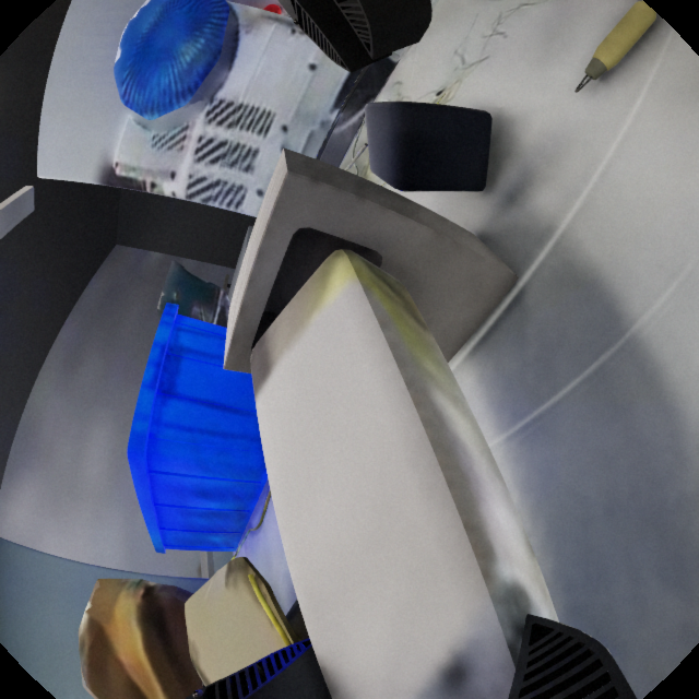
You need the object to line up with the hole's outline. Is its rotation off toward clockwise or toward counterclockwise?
It's off toward clockwise.
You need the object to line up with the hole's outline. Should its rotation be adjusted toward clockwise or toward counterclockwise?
It should be adjusted toward counterclockwise.
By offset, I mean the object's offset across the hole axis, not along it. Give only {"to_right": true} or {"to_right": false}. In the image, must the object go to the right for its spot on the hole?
{"to_right": false}
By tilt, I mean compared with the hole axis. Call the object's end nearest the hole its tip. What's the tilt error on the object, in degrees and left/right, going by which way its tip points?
3° left
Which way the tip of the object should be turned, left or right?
It should be turned to the right.
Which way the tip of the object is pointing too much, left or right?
It points too much to the left.
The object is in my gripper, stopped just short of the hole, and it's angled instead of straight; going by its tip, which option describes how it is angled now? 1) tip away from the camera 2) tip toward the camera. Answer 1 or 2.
2
